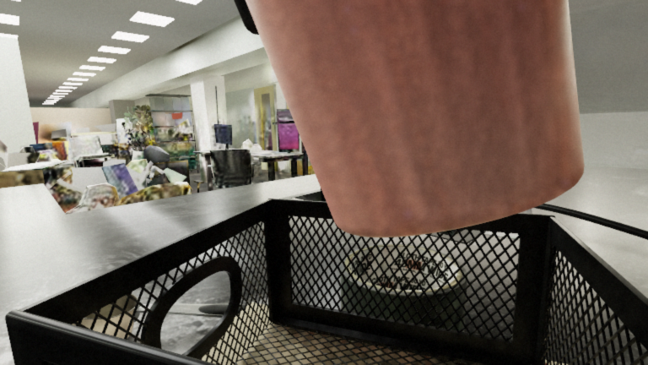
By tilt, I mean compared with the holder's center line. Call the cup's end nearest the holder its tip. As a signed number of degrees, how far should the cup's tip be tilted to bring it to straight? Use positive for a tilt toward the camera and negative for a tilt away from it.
-3°

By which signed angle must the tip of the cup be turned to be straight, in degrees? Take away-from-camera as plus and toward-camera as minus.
+3°

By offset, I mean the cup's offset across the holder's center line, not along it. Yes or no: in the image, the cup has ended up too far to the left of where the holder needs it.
No

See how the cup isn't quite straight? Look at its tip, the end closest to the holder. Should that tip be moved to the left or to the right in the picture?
Left

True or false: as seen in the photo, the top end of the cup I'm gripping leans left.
True

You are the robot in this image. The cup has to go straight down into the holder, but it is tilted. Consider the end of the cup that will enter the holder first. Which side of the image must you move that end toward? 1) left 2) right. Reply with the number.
1
